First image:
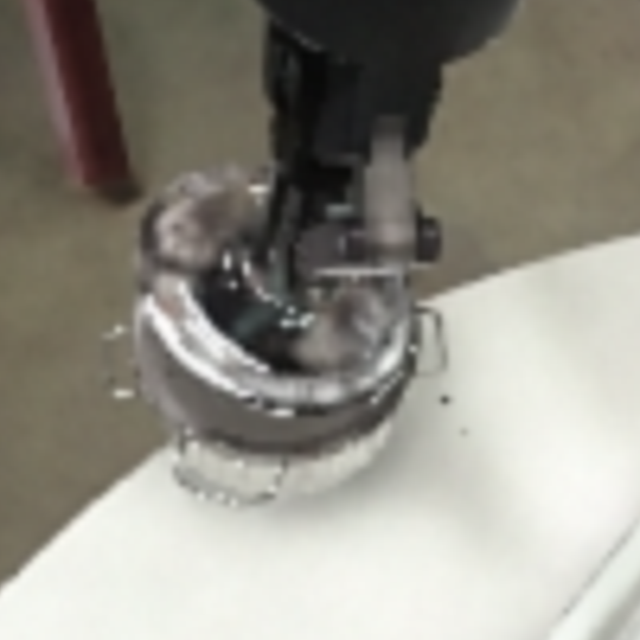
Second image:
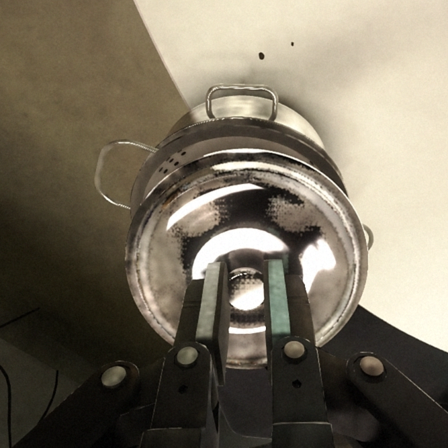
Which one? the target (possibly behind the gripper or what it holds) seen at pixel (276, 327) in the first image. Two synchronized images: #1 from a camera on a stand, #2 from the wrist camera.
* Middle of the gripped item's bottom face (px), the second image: (246, 268)
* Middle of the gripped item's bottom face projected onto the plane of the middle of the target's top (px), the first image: (282, 336)
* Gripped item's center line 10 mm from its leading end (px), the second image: (246, 280)
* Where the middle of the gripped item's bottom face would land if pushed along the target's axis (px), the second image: (249, 221)
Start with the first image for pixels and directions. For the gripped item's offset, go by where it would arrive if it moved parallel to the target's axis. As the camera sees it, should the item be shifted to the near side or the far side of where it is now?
the far side
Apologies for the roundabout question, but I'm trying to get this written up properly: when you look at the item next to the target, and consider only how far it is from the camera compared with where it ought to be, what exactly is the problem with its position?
It's too close to the camera
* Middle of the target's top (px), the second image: (240, 223)
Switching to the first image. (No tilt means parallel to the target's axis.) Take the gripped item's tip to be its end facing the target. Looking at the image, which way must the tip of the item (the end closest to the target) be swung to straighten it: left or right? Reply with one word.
right
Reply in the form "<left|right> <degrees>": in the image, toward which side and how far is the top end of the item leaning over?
right 21
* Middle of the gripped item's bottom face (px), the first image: (279, 287)
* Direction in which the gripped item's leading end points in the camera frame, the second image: [0.01, -0.32, 0.95]
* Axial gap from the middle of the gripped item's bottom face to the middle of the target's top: 29 mm
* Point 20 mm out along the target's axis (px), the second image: (237, 255)
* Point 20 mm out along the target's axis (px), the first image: (274, 293)
